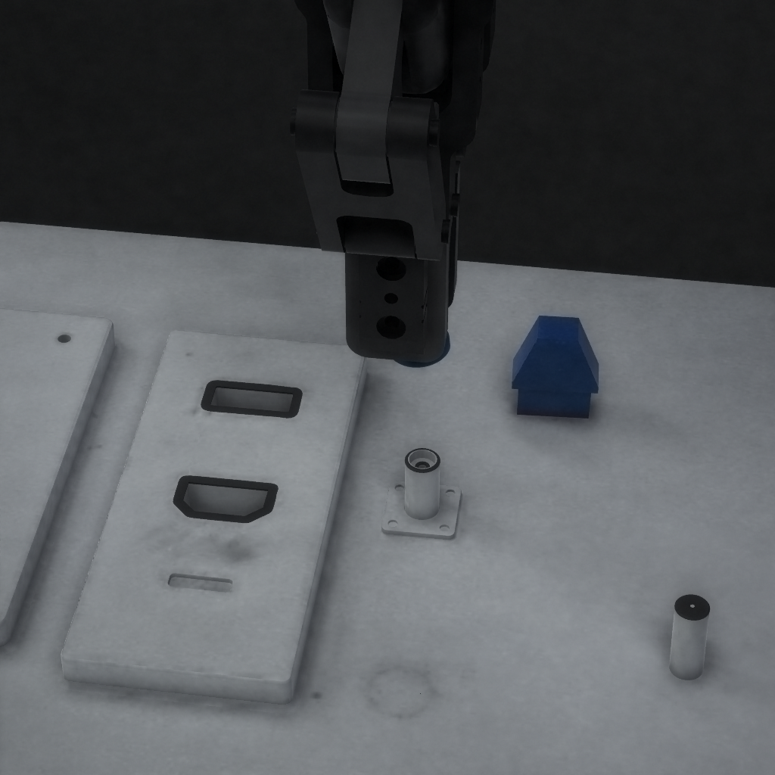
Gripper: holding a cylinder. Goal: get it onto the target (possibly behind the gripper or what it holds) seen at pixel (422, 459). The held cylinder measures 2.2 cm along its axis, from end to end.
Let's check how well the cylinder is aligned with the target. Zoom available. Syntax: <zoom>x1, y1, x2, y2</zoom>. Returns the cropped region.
<zoom>310, 290, 540, 520</zoom>
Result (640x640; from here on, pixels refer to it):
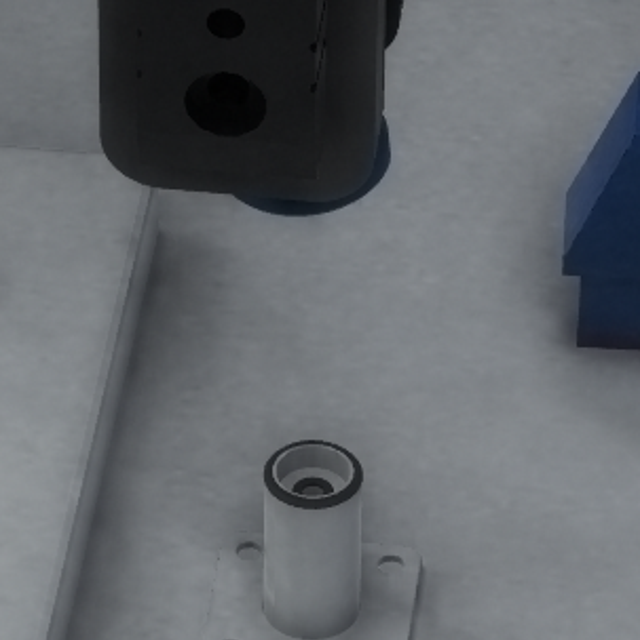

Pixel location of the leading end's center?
(305,166)

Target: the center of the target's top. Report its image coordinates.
(312,470)

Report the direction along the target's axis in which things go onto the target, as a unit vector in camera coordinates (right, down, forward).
[-0.01, 0.77, 0.64]

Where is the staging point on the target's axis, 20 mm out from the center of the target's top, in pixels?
(317,287)

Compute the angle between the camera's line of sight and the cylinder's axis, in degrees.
52°

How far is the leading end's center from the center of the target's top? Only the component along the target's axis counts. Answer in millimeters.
25.9 mm

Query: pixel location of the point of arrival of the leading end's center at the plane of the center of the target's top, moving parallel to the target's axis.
(299,404)

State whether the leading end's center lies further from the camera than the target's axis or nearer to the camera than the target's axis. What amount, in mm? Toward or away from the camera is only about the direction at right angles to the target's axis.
further, 8.4 mm

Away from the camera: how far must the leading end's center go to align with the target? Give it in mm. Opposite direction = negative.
-8.4

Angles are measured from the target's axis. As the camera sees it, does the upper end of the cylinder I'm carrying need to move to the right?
Yes
